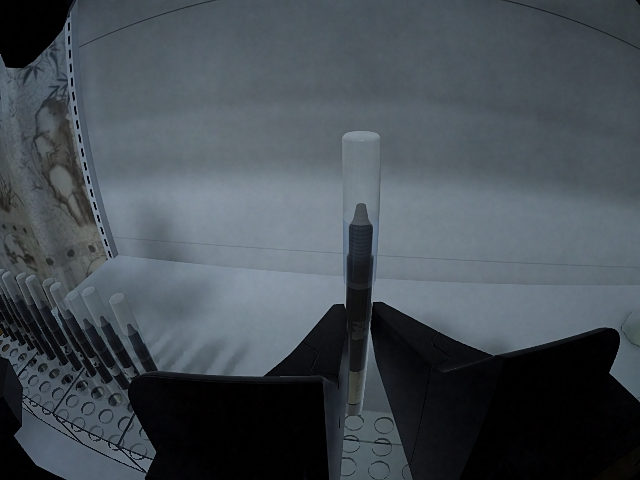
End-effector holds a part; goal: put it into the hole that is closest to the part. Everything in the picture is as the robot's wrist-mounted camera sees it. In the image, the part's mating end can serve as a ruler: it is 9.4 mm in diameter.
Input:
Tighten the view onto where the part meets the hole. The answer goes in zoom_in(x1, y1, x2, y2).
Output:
zoom_in(290, 340, 420, 470)
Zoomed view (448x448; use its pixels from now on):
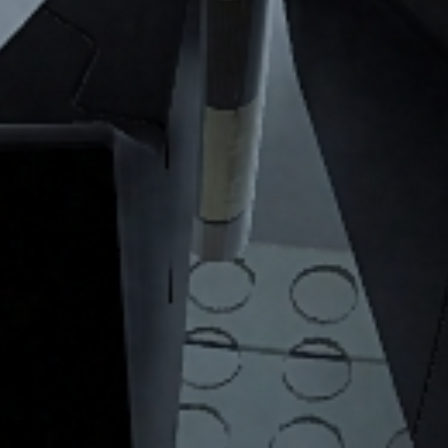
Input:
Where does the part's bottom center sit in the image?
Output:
[215, 237]
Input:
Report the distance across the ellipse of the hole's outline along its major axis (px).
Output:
69
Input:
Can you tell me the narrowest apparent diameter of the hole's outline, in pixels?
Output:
58
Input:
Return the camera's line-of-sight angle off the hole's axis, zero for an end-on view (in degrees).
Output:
25
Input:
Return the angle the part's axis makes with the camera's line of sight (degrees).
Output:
28
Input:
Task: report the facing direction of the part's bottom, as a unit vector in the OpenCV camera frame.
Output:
[0.05, 0.85, 0.52]
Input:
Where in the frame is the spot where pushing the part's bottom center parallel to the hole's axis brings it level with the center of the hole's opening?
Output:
[207, 335]
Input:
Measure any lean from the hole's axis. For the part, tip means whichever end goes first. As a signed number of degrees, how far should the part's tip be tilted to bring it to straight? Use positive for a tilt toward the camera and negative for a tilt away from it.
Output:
+4°
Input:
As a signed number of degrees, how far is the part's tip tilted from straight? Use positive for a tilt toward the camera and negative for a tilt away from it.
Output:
-4°
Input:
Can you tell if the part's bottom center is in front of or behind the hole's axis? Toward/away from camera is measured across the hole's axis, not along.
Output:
Behind
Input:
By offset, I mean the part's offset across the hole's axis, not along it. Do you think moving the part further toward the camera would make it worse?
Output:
No
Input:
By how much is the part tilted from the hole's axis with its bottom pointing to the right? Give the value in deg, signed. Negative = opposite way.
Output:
0
